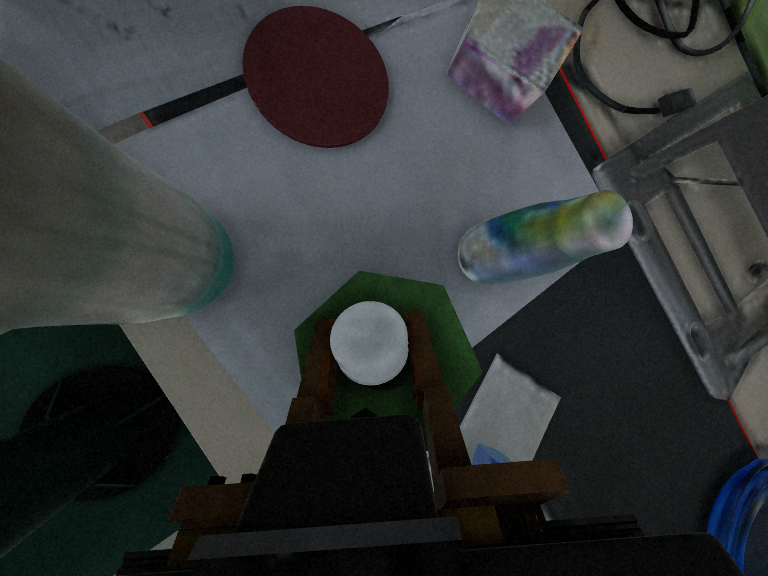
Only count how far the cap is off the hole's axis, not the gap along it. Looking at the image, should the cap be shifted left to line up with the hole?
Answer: No
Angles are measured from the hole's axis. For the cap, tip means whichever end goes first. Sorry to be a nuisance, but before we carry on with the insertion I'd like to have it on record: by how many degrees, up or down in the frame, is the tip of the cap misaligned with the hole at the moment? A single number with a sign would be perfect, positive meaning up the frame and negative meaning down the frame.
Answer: -3.1°
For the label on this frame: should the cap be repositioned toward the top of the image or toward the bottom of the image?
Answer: Top
